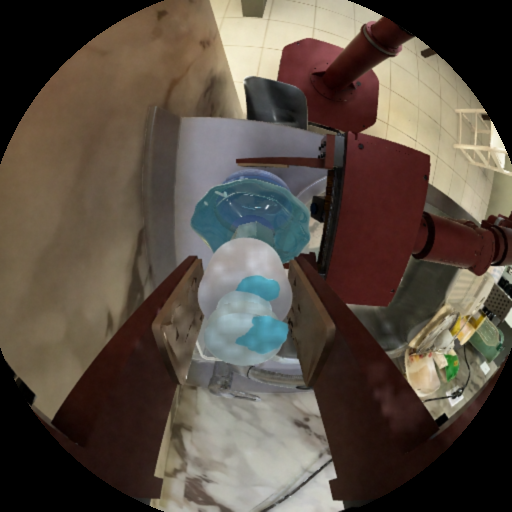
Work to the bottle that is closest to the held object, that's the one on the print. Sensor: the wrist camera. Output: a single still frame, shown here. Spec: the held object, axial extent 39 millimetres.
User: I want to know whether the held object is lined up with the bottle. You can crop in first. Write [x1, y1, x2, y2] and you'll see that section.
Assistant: [150, 160, 360, 370]
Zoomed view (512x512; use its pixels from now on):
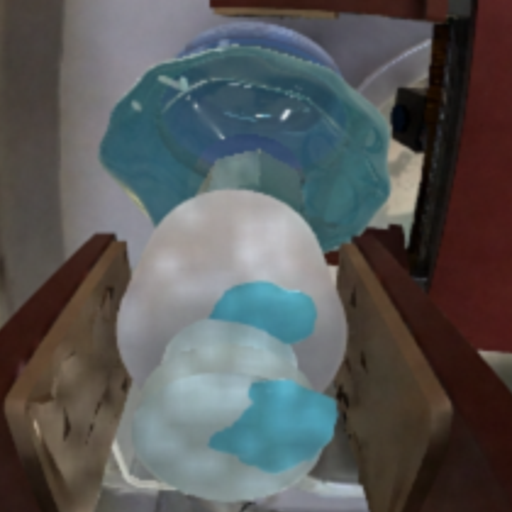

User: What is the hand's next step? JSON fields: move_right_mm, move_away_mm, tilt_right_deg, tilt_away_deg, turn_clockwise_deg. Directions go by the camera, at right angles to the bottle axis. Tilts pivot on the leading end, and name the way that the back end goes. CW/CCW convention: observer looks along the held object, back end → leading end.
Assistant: {"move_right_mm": 2.4, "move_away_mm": -0.2, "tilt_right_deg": -2, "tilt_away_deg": 7, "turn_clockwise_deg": 0}

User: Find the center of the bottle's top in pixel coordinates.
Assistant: (249, 243)

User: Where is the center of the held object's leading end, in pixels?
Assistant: (233, 277)

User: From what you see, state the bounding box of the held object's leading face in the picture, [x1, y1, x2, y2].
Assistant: [143, 189, 323, 352]

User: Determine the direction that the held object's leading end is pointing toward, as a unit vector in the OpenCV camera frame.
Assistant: [-0.03, -0.36, 0.93]

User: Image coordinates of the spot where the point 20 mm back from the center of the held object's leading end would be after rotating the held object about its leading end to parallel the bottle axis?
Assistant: (226, 359)

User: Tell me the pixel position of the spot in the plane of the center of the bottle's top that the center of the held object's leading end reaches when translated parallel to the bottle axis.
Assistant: (236, 243)

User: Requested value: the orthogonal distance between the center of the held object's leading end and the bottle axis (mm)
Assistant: 2
